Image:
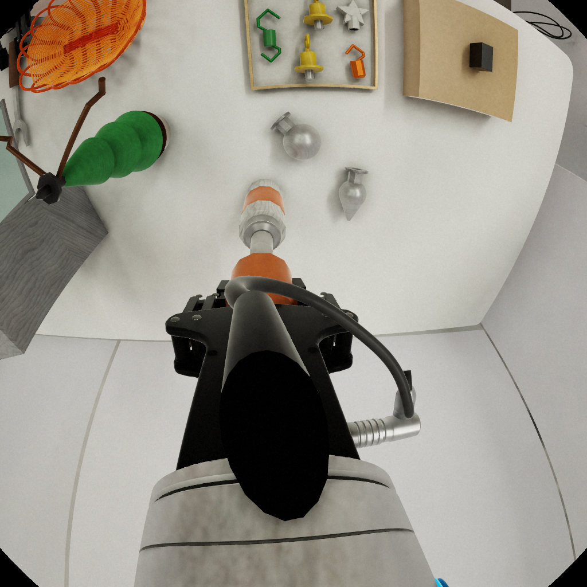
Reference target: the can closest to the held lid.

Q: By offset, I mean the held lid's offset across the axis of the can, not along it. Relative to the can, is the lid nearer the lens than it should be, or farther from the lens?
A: Farther
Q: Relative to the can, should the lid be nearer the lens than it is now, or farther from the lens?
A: Nearer
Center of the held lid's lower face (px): (261, 277)
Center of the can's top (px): (261, 252)
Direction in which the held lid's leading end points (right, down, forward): [-0.10, -0.66, 0.74]
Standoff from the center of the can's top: 26.6 mm
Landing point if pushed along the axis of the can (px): (262, 256)
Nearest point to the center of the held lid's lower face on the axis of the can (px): (260, 272)
